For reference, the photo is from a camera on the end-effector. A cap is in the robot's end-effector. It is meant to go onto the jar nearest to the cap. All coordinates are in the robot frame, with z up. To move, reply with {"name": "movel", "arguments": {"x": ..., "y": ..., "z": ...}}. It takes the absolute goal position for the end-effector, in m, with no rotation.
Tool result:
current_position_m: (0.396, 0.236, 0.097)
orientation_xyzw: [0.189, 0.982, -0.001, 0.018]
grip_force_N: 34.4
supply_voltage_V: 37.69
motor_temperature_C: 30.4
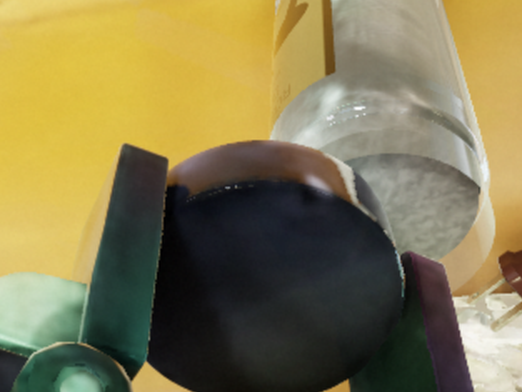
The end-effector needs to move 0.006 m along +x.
{"name": "movel", "arguments": {"x": 0.402, "y": 0.236, "z": 0.097}}
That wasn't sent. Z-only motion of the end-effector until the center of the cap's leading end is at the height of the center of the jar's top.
{"name": "movel", "arguments": {"x": 0.396, "y": 0.236, "z": 0.081}}
